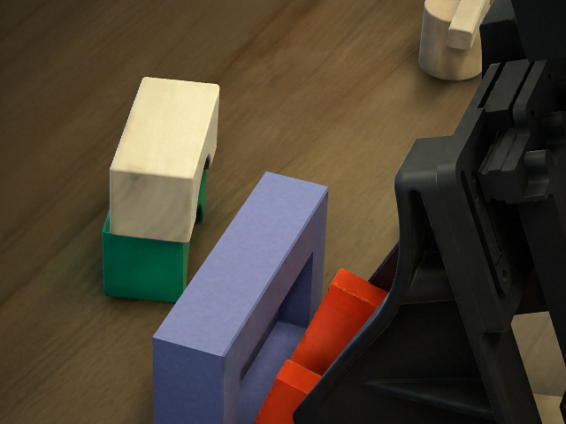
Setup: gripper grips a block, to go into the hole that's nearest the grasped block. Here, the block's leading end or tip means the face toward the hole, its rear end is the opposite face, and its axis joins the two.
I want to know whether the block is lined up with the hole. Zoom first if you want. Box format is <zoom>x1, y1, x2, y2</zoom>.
<zoom>180, 144, 460, 424</zoom>
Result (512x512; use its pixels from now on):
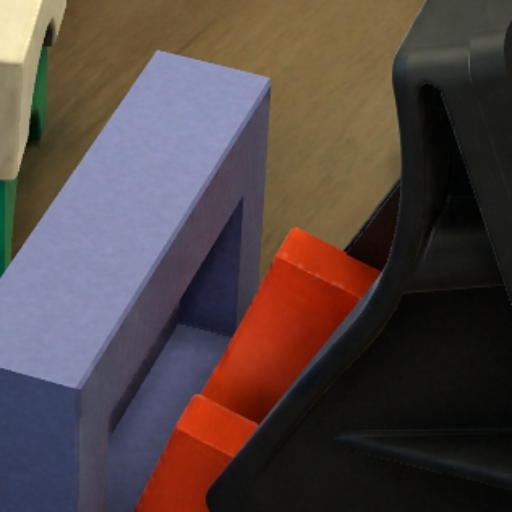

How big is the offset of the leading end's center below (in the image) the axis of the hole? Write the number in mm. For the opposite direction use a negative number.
-1.4

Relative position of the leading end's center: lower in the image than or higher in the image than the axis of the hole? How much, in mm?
1.4 mm higher

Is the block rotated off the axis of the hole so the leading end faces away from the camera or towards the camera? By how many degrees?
11.4 degrees towards

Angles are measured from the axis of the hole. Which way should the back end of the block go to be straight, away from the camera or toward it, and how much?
Toward the camera, 11.4 degrees.

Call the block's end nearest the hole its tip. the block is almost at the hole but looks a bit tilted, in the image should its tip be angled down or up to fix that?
its tip should be angled down.
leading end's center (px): [208, 376]
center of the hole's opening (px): [175, 375]
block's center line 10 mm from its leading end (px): [259, 403]
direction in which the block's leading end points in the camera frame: [-0.88, -0.47, 0.09]
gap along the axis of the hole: 6.0 mm
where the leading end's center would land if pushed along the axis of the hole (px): [175, 367]
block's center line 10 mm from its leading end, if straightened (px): [263, 391]
